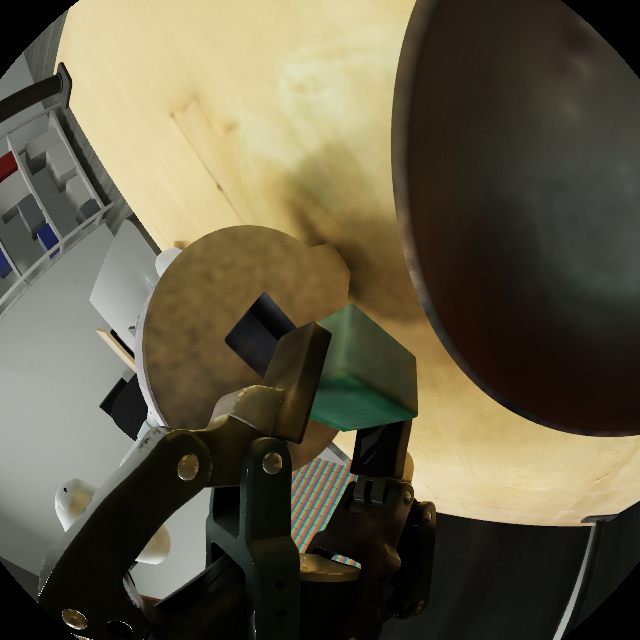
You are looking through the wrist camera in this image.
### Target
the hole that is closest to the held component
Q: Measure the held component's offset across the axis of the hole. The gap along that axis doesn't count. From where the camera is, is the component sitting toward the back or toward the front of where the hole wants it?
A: back

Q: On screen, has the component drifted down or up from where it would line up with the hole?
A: Down

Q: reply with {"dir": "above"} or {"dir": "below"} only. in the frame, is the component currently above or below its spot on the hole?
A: {"dir": "below"}

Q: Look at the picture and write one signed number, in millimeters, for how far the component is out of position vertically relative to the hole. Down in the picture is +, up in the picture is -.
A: +17.4 mm

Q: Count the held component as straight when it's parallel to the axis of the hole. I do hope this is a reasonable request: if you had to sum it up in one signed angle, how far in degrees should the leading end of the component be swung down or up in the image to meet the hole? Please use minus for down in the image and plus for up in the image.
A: +15°

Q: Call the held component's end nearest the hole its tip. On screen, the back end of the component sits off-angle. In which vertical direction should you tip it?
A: Down

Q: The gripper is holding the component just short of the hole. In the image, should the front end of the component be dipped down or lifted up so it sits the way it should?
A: up

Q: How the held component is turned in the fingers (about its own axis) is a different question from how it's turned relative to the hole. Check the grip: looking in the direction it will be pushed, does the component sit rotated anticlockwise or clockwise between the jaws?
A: It sits rotated anticlockwise between the jaws.

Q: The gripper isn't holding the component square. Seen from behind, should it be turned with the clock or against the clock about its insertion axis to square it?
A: It should be turned with the clock.

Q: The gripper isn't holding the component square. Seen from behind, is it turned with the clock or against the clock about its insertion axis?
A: It's turned against the clock.

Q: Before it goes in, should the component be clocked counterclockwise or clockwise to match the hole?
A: clockwise
